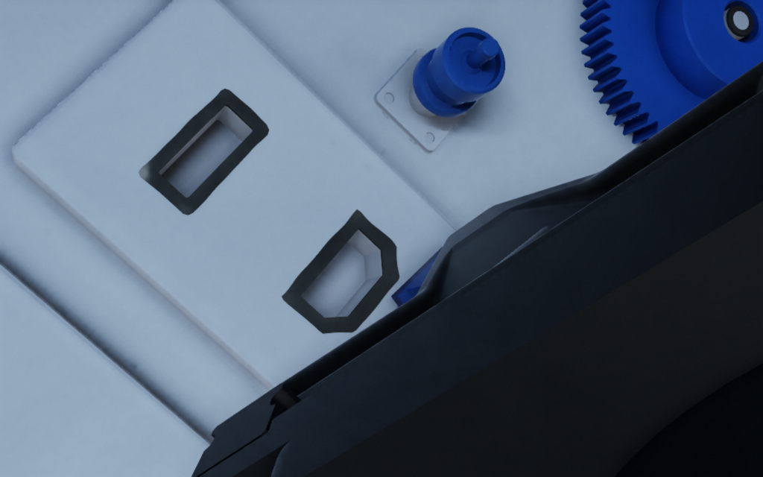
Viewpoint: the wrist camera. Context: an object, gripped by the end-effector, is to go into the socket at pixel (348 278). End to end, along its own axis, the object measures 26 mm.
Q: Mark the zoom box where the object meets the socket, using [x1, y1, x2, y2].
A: [220, 110, 580, 470]
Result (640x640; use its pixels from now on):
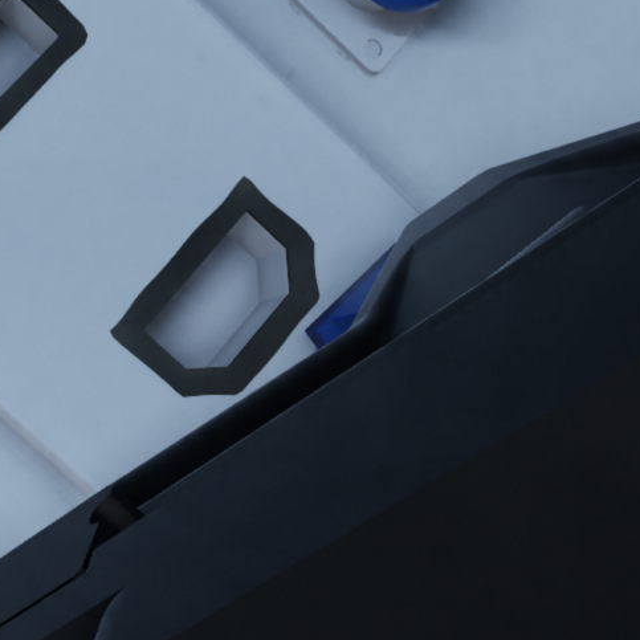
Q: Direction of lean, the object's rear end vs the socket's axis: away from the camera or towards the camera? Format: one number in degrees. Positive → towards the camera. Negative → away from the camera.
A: -11.4
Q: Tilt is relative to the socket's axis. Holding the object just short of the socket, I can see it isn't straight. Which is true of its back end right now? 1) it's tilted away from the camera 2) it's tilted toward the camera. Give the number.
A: 1
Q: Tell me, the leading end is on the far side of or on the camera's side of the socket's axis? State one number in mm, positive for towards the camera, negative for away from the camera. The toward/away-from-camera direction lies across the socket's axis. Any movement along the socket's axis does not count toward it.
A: -14.3
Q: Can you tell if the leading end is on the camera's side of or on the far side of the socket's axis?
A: far side
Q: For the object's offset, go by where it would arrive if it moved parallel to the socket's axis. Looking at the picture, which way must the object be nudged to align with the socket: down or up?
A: Up
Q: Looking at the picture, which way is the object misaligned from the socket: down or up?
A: Down
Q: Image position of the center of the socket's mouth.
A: [228, 299]
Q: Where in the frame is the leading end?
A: [371, 313]
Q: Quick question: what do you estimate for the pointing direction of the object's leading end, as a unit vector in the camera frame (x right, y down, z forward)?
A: [-0.52, 0.16, 0.84]
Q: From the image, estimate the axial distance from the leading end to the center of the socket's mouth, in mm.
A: 4.3
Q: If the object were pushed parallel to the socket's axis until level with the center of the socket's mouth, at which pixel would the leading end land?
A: [356, 316]
